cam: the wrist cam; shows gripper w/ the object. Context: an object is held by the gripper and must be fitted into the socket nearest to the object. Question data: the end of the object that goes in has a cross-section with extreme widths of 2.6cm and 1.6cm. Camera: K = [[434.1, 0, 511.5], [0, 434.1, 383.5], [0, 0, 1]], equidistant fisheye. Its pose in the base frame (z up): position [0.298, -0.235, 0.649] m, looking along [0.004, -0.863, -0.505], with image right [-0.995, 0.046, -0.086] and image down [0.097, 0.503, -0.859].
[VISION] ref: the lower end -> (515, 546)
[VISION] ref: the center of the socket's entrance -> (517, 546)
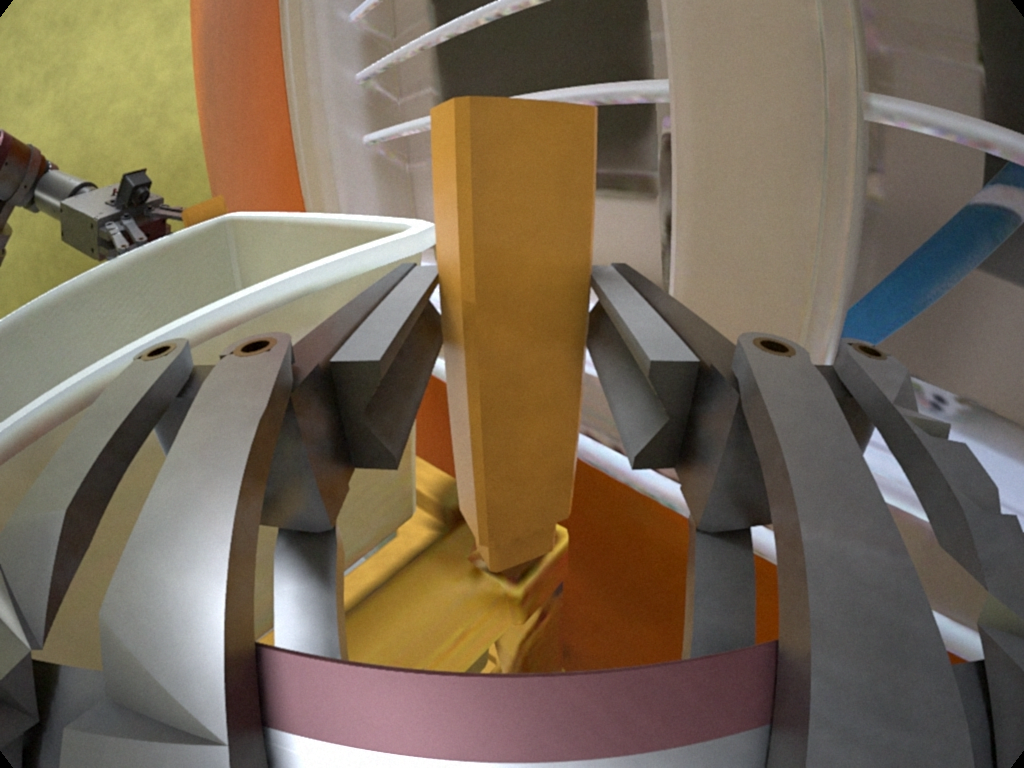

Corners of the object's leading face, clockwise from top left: (474, 543), (536, 521), (556, 549), (491, 574)
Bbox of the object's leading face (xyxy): [474, 521, 556, 574]
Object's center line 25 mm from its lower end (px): (515, 499)
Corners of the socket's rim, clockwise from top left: (478, 558), (522, 516), (556, 534), (512, 580)
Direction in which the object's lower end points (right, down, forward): [0.01, 0.87, 0.49]
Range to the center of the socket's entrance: 17.2 cm
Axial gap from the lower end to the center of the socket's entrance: 6.3 mm
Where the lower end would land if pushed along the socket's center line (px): (516, 556)
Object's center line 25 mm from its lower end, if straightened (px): (509, 501)
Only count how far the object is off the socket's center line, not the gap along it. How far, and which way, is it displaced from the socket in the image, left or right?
1.0 mm left
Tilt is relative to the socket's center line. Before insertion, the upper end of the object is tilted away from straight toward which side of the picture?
Right
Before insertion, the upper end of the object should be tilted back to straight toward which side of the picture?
Left
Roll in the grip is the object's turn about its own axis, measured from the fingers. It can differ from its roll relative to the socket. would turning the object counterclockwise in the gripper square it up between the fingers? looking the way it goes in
no
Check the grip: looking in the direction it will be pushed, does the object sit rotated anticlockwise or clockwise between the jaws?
It sits rotated anticlockwise between the jaws.
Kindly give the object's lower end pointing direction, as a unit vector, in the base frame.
[0.08, 0.01, -1.00]
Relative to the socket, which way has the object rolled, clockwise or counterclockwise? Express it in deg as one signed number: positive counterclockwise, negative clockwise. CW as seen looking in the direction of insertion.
-25
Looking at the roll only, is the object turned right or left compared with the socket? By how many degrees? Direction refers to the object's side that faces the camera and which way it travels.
Left, 25°
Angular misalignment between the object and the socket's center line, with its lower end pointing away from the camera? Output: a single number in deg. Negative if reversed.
-1
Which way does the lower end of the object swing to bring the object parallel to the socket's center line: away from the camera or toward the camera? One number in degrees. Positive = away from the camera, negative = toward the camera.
1
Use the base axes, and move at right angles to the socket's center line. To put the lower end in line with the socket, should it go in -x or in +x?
-x
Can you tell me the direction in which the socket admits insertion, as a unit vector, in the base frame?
[0.00, 0.00, -1.00]
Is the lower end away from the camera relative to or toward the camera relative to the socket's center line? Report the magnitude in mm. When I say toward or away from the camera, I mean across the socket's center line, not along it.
Toward, 5.0 mm
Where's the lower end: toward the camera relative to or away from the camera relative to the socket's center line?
Toward
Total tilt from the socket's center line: 5°
